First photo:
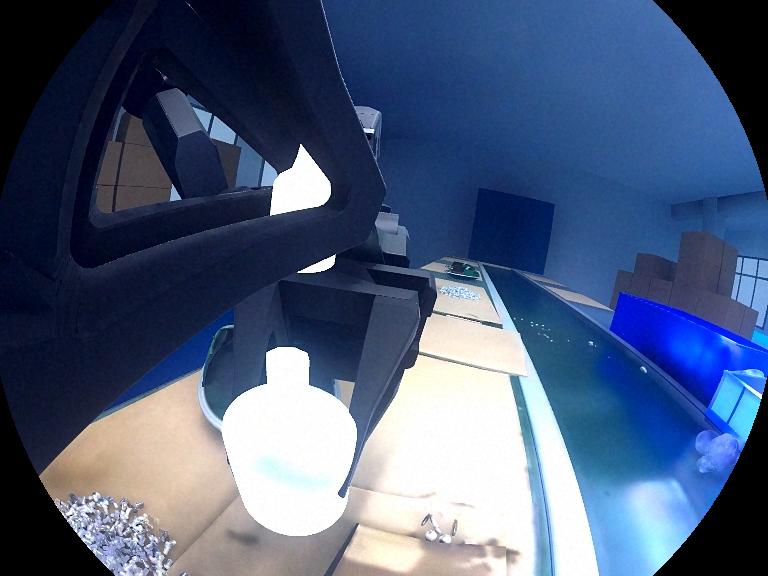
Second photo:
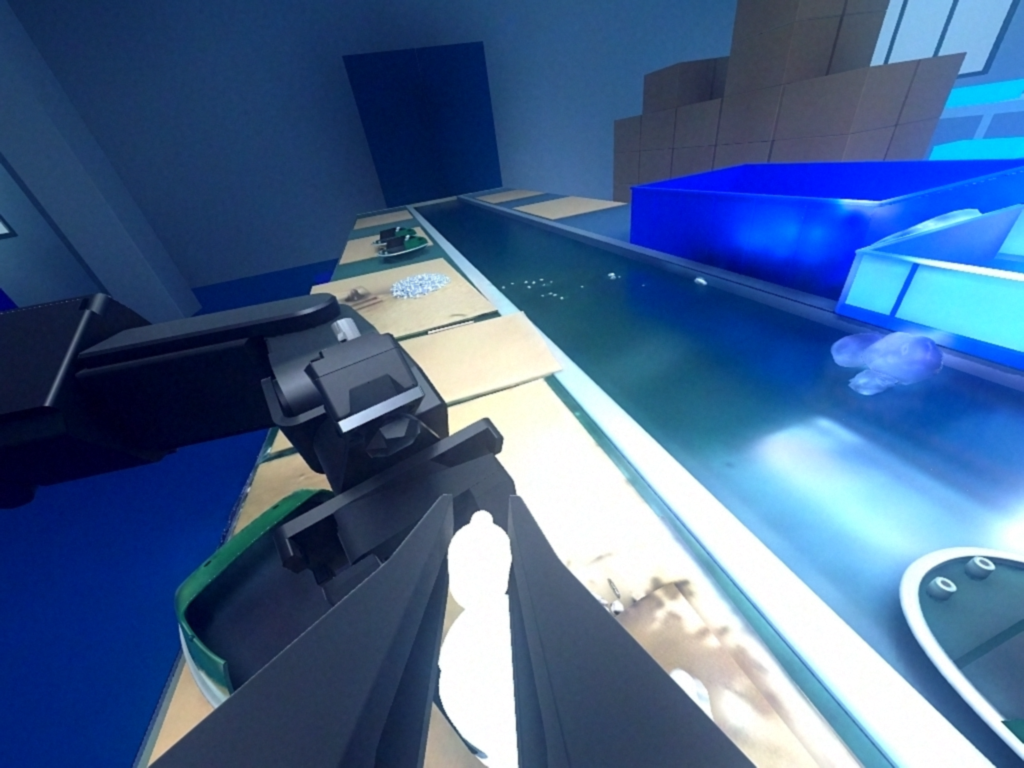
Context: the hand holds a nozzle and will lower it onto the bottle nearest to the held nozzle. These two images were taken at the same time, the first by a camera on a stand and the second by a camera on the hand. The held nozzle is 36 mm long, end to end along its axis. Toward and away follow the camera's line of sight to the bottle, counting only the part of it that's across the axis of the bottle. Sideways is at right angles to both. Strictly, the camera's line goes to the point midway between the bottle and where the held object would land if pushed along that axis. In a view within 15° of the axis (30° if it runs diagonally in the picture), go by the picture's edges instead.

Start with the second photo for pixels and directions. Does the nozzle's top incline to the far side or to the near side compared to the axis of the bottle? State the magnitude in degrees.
Near side, 13 degrees
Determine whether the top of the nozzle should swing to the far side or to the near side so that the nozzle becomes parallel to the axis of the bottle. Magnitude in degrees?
Far side, 13 degrees
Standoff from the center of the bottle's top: 28.7 mm
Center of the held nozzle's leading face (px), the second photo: (479, 577)
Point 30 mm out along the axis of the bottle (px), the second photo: (467, 576)
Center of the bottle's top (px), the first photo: (287, 356)
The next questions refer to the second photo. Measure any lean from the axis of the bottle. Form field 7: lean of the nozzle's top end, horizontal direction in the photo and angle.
Right, 6°
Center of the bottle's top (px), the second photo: (485, 625)
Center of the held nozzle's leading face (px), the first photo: (300, 258)
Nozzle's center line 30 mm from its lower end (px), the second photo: (478, 529)
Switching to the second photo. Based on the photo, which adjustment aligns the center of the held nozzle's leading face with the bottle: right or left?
Left
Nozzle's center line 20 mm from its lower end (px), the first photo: (309, 176)
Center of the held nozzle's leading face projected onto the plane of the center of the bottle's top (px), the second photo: (495, 624)
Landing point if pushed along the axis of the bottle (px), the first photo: (294, 361)
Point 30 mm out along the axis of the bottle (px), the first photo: (293, 251)
